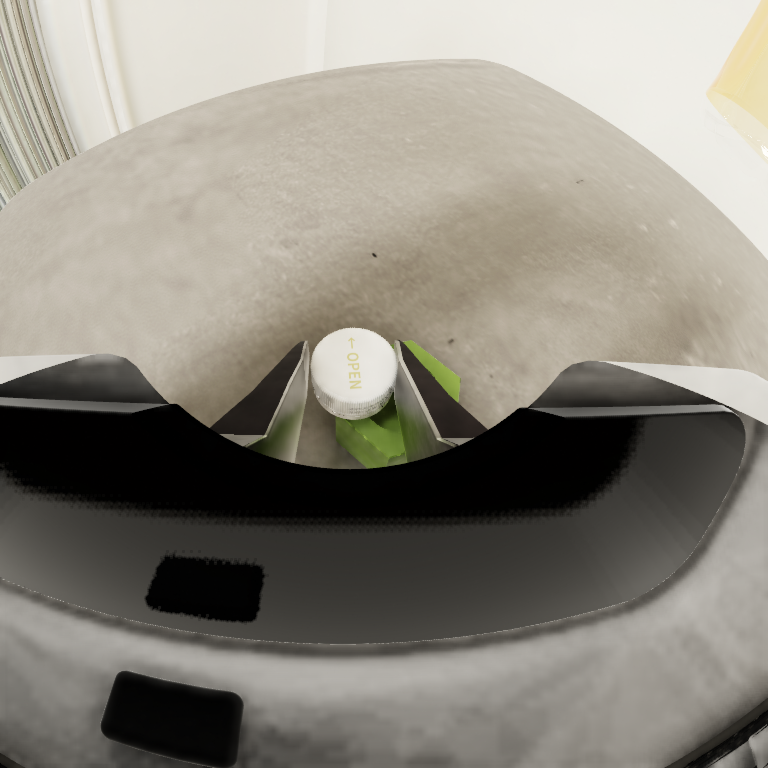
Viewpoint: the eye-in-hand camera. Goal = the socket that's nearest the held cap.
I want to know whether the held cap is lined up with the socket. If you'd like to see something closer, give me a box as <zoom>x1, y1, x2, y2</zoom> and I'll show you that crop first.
<zoom>180, 280, 490, 590</zoom>
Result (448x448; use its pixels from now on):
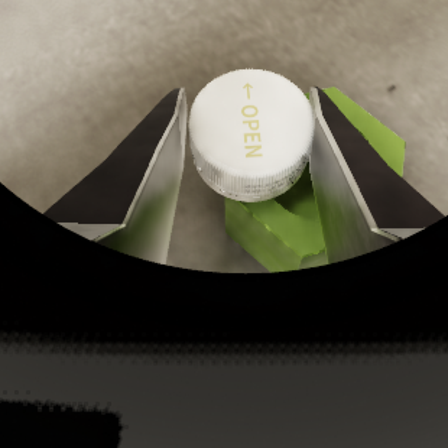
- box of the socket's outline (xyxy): [260, 113, 377, 220]
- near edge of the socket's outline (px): (310, 219)
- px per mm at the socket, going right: 3.8
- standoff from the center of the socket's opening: 2.3 mm
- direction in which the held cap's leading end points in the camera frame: [-0.10, 0.45, 0.89]
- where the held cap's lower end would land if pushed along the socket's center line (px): (250, 152)
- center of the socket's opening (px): (319, 164)
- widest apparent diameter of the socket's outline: 119 px
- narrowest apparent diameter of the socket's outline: 105 px
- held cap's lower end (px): (250, 148)
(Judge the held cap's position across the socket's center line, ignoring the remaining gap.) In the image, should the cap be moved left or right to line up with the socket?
Right
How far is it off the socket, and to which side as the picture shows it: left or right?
18.5 mm to the left
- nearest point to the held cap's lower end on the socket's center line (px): (321, 160)
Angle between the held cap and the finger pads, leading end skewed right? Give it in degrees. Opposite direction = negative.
-1
